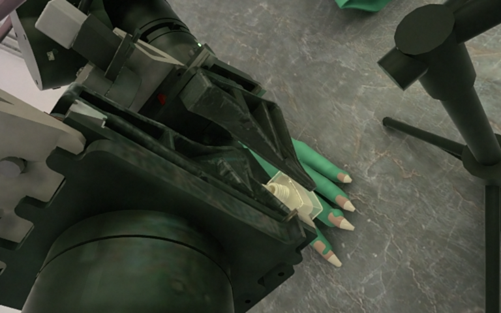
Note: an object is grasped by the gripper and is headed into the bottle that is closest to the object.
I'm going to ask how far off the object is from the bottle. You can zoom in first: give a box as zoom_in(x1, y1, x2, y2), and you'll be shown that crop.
zoom_in(200, 130, 300, 230)
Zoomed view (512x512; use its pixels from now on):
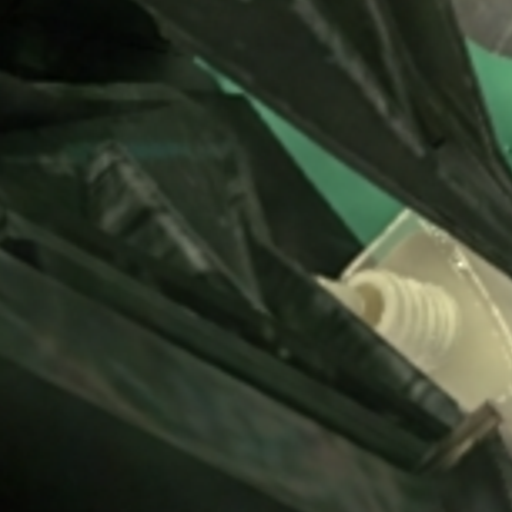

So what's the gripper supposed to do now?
It's lined up and straight, so push it straight in.

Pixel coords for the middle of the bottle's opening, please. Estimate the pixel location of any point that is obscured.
(364, 307)

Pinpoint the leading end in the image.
(359, 306)

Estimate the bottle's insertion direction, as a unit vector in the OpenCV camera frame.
[0.65, 0.29, 0.71]

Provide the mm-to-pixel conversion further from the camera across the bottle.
5.6

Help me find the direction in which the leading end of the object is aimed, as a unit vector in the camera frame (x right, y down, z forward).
[0.67, 0.30, 0.68]

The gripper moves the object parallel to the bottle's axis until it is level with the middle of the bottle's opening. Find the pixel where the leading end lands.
(365, 308)

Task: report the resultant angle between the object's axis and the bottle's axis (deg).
2 degrees
